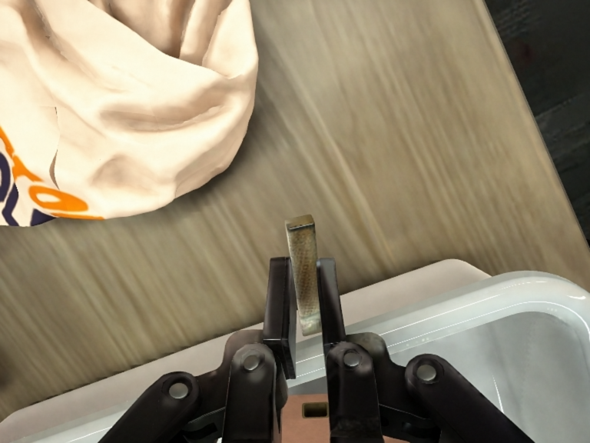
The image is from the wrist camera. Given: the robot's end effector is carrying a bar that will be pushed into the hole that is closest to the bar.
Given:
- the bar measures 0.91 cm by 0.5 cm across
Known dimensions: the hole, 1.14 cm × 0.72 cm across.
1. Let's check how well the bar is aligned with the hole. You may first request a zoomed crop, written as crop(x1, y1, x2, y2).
crop(220, 203, 460, 443)
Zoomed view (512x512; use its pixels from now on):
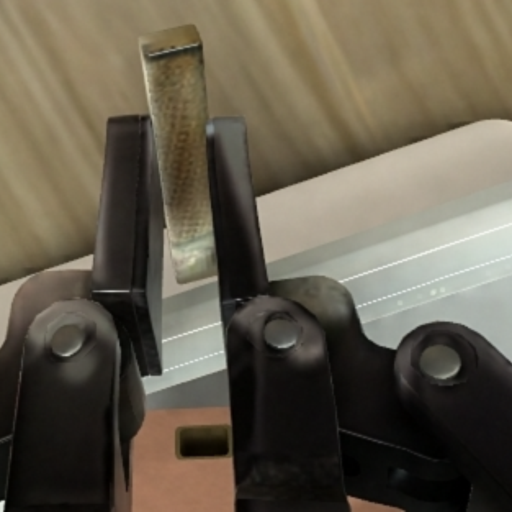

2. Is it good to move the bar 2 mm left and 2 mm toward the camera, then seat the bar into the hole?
Not yet. That move goes the wrong way. Swing the bar's rear end 8.0° away from the camera, pivoting on its leading end. Twist it 12.5° clockwise, as seen from its rear end. Move the bar 2 mm left and 2 mm away from the camera. Then push it straight in.

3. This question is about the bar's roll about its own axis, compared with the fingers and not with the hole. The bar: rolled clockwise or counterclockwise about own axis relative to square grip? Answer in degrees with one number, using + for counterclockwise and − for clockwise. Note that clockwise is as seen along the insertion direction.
+13.6
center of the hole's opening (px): (204, 441)
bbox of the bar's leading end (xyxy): [171, 254, 223, 287]
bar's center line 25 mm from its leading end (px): (187, 188)
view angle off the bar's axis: 34.2°
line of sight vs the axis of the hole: 32.4°
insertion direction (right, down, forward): [0.08, 0.83, 0.55]
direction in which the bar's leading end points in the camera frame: [0.10, 0.75, 0.66]

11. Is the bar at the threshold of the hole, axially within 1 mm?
no
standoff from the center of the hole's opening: 60 mm
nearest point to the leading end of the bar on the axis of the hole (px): (187, 261)
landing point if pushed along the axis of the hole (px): (212, 450)
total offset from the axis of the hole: 3 mm
